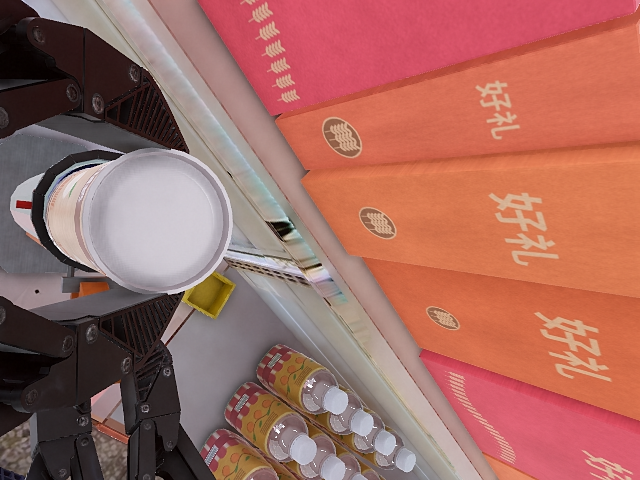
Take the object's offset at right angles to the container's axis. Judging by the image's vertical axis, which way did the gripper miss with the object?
Down

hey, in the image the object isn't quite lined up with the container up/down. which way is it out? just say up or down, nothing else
down

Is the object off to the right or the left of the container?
It's off to the left.
